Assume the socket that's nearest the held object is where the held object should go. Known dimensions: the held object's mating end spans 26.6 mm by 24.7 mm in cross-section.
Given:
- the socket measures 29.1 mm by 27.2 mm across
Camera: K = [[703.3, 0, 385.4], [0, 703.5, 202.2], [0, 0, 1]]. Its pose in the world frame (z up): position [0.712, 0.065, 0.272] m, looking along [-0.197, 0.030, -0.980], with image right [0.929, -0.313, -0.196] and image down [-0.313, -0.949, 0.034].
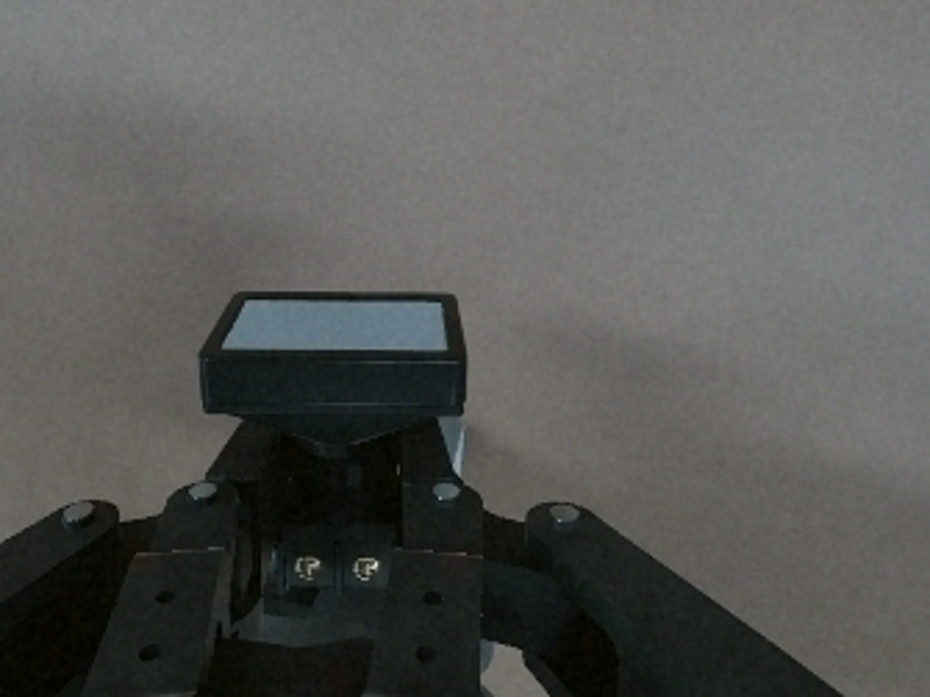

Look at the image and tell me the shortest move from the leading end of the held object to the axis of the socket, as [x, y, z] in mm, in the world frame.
[-16.7, 7.3, 3.0]
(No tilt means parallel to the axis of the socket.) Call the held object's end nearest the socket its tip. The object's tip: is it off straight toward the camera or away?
Away, by 12°.
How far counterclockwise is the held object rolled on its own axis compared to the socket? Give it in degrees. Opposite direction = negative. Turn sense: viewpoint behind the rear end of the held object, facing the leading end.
11
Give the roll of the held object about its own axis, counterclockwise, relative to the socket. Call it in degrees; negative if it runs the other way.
11
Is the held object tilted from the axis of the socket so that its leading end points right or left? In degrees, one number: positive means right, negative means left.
6
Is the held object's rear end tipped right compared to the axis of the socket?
No
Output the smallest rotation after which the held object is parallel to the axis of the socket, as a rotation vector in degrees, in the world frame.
[-12, 5, -2]
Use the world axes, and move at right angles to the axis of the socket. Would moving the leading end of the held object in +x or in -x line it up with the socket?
-x
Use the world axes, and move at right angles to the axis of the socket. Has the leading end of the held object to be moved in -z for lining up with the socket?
No
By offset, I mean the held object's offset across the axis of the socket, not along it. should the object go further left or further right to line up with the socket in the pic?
further left
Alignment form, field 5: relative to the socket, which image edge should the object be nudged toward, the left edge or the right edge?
Left edge
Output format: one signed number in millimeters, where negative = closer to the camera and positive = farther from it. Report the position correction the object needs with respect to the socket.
2
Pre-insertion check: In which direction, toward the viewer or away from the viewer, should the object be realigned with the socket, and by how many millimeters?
Away from the viewer, 2 mm
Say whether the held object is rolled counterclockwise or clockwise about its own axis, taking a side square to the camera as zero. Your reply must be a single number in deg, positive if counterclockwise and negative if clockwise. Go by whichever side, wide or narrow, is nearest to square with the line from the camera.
-6
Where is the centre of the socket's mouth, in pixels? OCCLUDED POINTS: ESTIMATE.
[262, 573]
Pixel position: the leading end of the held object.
[343, 557]
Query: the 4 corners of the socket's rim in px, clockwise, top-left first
[227, 532], [338, 554], [303, 622], [175, 594]
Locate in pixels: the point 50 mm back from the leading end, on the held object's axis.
[339, 360]
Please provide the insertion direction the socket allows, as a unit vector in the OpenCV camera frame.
[-0.08, 1.00, 0.05]
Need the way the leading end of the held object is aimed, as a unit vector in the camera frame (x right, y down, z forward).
[0.00, 0.96, 0.26]
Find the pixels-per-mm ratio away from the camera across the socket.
2.6
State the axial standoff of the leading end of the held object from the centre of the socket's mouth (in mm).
6 mm
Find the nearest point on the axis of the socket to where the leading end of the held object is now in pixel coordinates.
[263, 549]
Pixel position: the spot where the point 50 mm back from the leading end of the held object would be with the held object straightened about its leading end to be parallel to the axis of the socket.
[361, 342]
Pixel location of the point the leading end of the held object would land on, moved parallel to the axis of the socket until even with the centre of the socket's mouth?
[341, 581]
